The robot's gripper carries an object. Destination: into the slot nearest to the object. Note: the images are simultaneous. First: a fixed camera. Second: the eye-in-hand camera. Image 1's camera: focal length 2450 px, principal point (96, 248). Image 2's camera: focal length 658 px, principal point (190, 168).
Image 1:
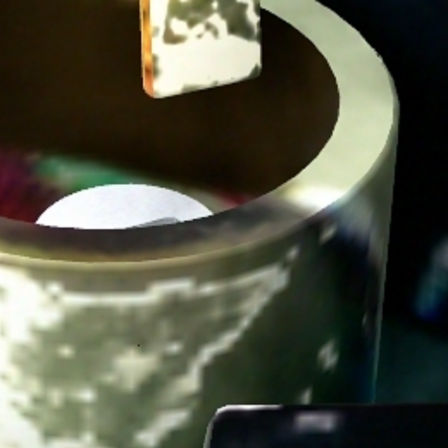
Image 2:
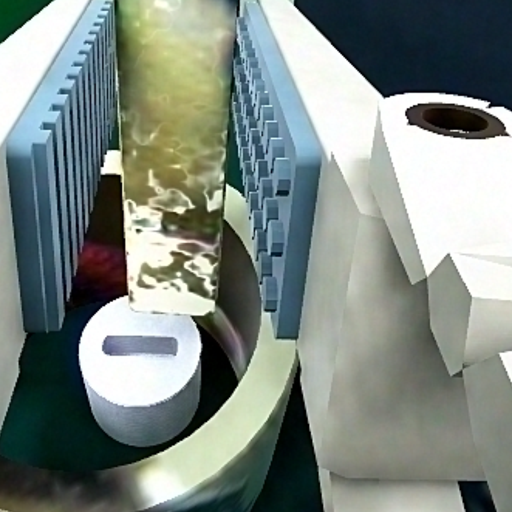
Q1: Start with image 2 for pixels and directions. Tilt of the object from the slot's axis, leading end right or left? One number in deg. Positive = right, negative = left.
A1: -2

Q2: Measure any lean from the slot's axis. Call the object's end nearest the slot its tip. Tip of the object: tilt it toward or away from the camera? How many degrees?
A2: Away, 8°

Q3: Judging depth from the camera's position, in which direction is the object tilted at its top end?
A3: Away from the camera's position

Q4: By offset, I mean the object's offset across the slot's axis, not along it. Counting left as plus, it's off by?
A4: -8.5 mm

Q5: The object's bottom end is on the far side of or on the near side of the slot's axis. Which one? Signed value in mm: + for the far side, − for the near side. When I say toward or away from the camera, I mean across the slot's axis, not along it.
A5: -7.9

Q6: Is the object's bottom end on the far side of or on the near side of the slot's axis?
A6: near side

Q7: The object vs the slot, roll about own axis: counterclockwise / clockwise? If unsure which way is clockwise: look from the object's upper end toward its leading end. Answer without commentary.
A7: clockwise
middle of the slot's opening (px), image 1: (128, 238)
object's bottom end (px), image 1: (202, 86)
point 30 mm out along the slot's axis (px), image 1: (130, 85)
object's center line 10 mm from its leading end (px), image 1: (200, 27)
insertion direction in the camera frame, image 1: [0.00, 0.81, 0.59]
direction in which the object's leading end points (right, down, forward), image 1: [0.04, 0.88, 0.47]
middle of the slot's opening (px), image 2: (140, 346)
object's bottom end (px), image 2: (172, 308)
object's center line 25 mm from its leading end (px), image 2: (173, 229)
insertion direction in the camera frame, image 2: [-0.01, 0.67, 0.74]
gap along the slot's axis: 31.3 mm
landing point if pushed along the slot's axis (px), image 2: (174, 371)
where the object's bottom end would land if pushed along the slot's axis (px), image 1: (197, 246)

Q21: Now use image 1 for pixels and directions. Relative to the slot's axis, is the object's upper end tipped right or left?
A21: left

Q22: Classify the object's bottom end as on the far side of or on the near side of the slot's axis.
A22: near side

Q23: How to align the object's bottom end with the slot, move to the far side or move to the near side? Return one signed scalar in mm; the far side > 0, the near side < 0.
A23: 1.9

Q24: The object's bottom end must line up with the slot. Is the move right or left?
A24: left

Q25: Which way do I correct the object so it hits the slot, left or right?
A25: left
